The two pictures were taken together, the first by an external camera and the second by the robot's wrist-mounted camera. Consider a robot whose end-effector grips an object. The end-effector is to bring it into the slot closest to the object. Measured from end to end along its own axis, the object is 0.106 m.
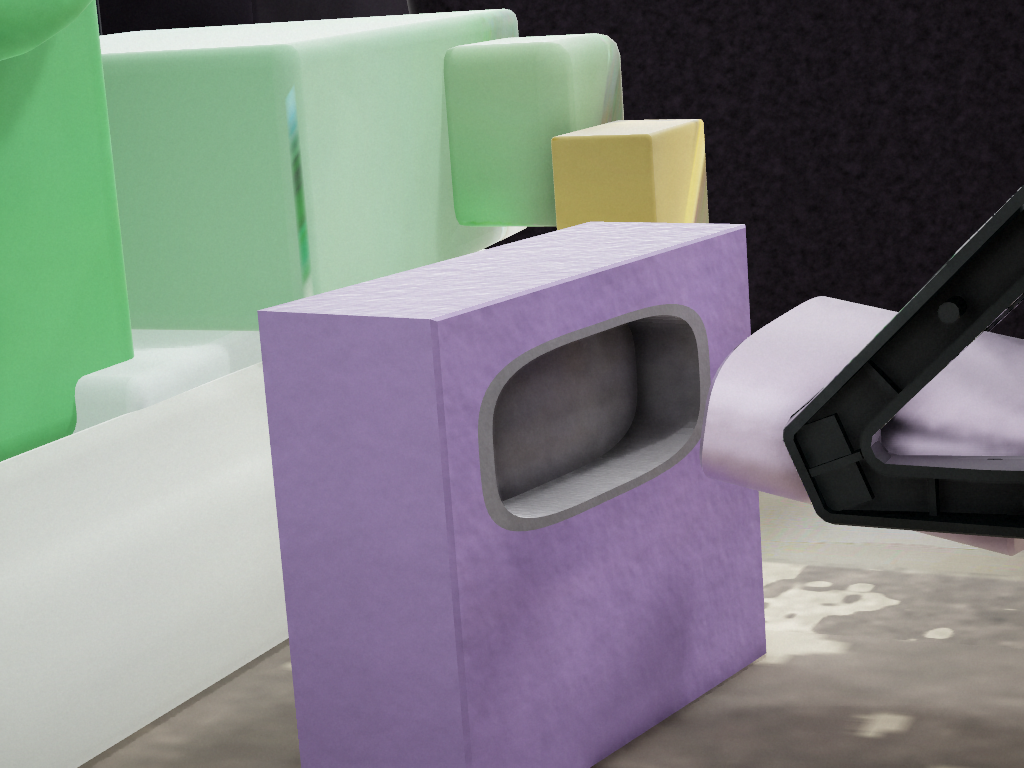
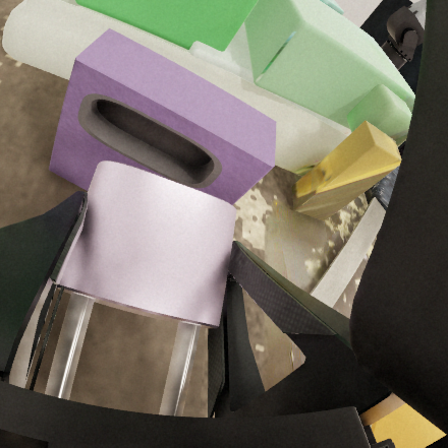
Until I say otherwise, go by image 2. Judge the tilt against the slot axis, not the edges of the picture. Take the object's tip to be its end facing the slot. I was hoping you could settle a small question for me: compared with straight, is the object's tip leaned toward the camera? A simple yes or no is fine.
Yes
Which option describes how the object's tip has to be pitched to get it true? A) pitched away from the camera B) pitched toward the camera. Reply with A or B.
A
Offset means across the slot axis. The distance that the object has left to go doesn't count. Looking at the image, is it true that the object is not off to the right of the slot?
No
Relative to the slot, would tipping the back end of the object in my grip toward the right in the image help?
No
